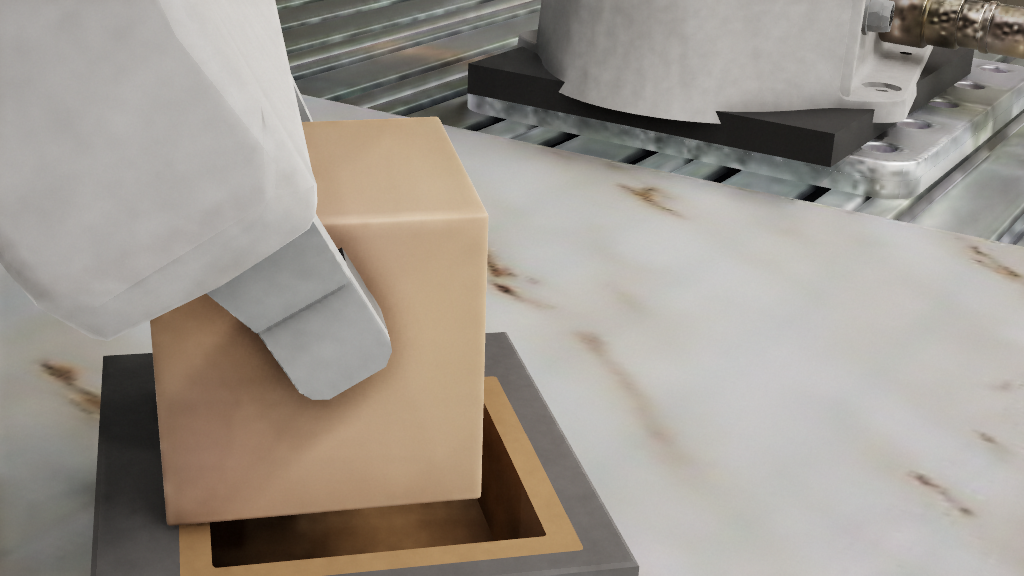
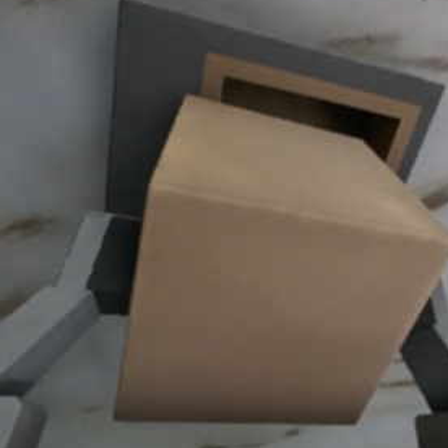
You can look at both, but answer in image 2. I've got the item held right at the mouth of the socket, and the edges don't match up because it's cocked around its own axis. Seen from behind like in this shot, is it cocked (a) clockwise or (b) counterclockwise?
a
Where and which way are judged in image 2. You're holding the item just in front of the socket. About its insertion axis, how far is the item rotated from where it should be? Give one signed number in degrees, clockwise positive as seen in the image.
+2°
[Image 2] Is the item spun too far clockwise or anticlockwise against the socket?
clockwise
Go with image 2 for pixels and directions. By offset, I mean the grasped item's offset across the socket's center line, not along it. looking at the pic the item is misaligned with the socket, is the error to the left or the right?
to the left
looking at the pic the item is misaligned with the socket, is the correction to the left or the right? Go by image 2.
to the right
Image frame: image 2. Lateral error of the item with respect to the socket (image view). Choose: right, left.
Left
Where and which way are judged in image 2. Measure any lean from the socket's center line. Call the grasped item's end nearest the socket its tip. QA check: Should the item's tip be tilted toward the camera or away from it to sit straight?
The tip should be tilted 2° away from the camera.
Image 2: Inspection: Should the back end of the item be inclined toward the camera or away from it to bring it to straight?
The back end should be inclined 2° toward the camera.
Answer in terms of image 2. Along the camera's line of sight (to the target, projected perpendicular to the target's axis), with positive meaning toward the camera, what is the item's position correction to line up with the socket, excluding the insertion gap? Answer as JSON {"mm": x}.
{"mm": 2.2}
